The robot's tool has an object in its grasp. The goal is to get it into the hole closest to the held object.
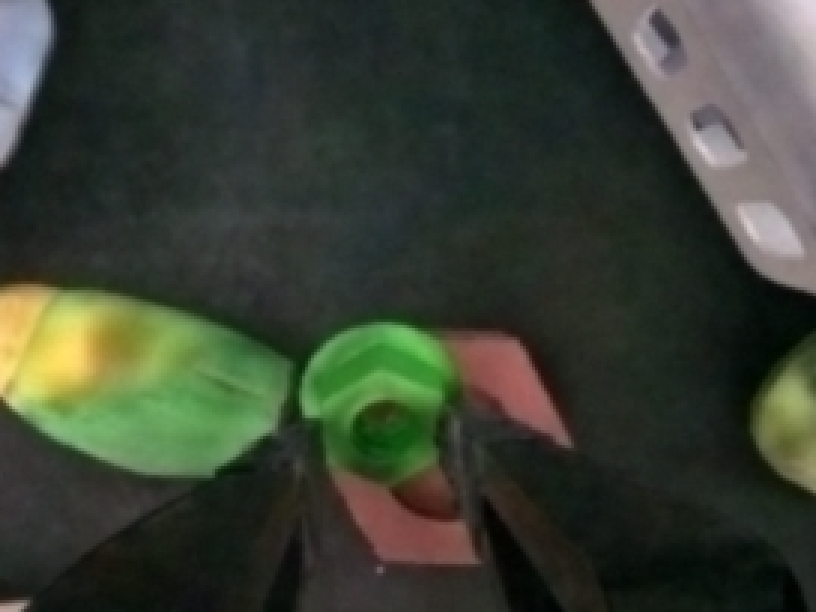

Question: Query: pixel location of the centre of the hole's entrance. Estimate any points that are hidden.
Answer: (449,452)
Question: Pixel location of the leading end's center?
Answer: (381,395)
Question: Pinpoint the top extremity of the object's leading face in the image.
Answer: (382,322)
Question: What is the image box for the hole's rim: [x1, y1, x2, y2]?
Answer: [377, 382, 520, 522]
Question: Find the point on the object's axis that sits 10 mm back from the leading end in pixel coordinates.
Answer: (383,421)
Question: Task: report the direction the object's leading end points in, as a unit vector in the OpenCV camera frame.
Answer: [-0.07, -0.44, 0.90]
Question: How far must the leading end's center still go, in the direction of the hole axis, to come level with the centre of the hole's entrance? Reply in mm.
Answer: Can't tell exactly when looking along the axis: roughly 8 to 27 mm. A look from the side would help.
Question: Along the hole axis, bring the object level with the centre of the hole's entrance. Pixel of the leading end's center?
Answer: (380,380)
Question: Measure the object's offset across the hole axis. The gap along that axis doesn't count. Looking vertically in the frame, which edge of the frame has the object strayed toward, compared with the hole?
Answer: The top edge
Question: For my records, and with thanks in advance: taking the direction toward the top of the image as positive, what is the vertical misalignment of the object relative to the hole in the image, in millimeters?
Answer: +17.4 mm
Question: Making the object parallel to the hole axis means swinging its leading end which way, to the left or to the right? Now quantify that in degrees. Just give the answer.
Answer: 1.5 deg right
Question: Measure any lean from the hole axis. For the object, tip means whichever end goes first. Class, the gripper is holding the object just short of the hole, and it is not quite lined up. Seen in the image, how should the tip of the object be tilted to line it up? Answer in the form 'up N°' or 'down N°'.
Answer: down 21.2°
